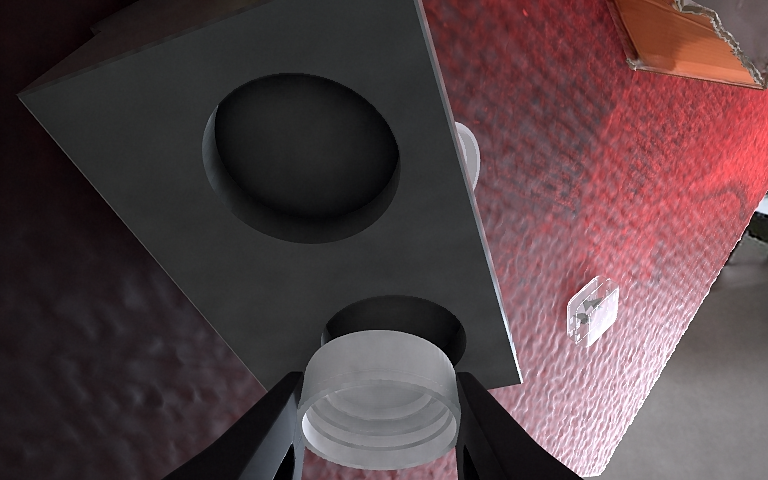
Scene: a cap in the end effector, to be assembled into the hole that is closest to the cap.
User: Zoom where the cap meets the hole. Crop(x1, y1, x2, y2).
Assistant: crop(230, 160, 550, 480)
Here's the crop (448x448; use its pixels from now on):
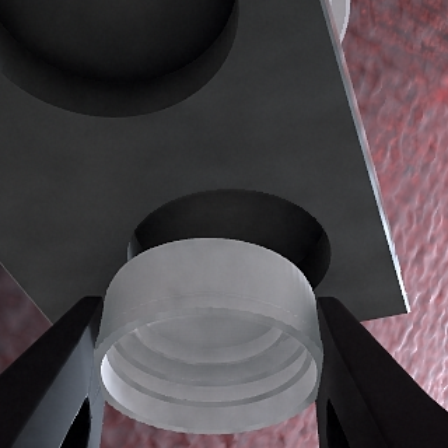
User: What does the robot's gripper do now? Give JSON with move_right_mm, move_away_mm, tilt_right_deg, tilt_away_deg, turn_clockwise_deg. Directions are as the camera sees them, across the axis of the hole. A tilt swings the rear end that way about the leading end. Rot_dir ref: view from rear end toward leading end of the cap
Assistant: {"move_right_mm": 3.1, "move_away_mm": 0.3, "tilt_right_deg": 0, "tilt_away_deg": 0, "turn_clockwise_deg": 0}
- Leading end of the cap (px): [210, 299]
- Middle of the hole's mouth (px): [229, 259]
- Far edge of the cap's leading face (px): [211, 356]
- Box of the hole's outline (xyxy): [127, 189, 330, 318]
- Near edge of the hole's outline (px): [229, 189]
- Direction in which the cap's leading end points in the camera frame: [0.01, -0.64, 0.77]
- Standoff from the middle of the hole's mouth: 8 mm
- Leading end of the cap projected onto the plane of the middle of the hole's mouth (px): [210, 259]
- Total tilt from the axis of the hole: 1°
